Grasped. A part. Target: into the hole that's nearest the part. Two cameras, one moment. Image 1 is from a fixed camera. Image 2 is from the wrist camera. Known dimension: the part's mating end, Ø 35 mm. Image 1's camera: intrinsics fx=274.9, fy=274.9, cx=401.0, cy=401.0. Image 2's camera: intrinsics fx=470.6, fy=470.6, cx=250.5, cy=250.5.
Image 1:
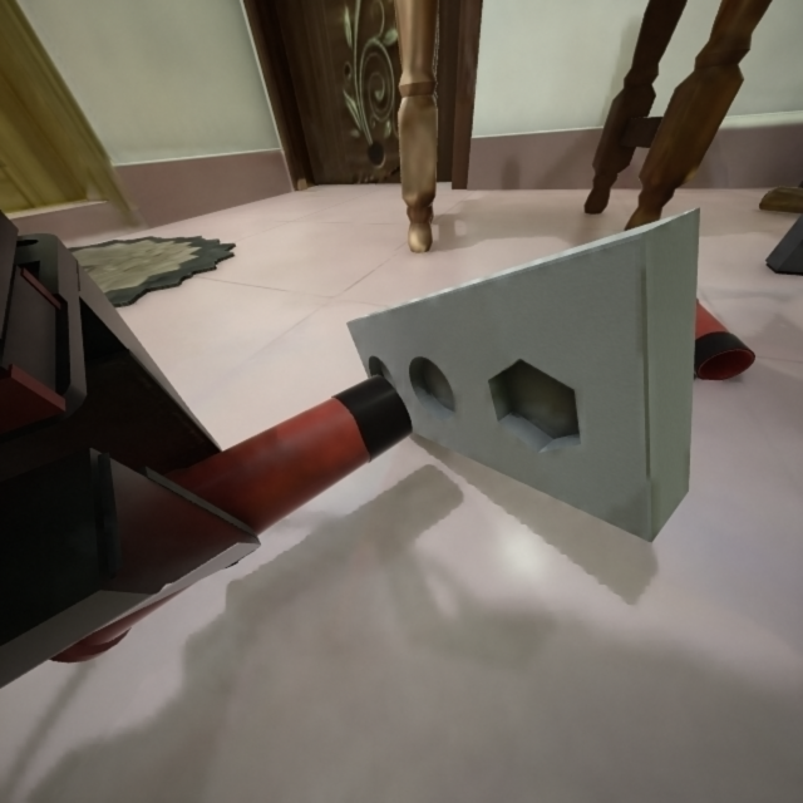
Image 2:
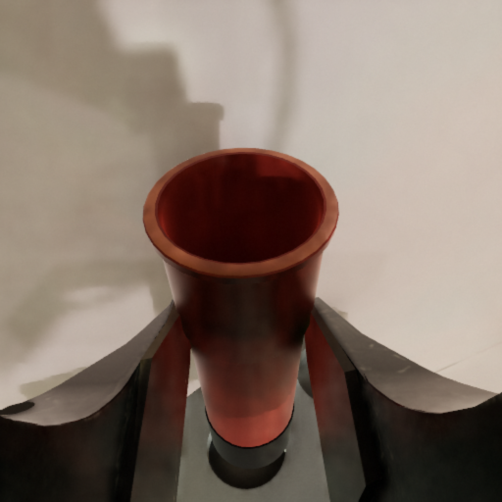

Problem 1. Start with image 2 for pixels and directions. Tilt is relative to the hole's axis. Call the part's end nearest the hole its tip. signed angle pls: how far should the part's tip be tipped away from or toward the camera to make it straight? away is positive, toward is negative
+2°
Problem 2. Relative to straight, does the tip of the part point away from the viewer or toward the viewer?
toward
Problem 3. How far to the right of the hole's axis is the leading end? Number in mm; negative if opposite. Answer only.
2.5
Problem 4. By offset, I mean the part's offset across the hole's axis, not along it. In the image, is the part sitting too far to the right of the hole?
Yes
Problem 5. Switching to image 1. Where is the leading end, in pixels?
(391,405)
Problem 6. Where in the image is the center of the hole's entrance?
(430,389)
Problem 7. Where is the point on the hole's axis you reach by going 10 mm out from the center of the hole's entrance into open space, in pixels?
(415,397)
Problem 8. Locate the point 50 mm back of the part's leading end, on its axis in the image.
(297,459)
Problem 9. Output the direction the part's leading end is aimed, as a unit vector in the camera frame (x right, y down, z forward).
[0.81, -0.47, 0.35]
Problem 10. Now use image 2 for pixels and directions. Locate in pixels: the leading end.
(250,427)
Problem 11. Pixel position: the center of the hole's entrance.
(246,446)
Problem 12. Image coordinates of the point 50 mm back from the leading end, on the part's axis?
(248,369)
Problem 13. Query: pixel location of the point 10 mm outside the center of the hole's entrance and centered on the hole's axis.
(245,438)
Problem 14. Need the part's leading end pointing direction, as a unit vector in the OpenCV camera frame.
[0.02, 0.69, 0.72]
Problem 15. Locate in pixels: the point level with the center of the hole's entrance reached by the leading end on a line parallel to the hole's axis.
(251,446)
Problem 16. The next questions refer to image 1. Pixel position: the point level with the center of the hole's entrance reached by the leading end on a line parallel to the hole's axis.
(427,386)
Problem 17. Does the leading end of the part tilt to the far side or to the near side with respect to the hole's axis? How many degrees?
near side, 2°
